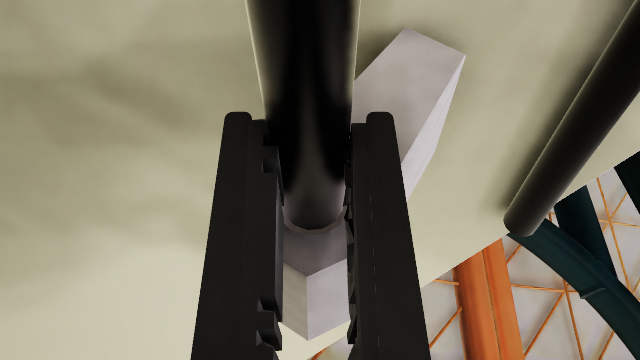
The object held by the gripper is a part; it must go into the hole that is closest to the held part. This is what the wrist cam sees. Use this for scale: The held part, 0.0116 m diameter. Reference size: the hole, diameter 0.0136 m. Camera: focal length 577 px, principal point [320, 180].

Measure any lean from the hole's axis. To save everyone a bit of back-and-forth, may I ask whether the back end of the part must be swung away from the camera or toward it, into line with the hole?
Away
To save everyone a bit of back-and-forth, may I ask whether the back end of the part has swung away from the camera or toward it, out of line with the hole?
Toward
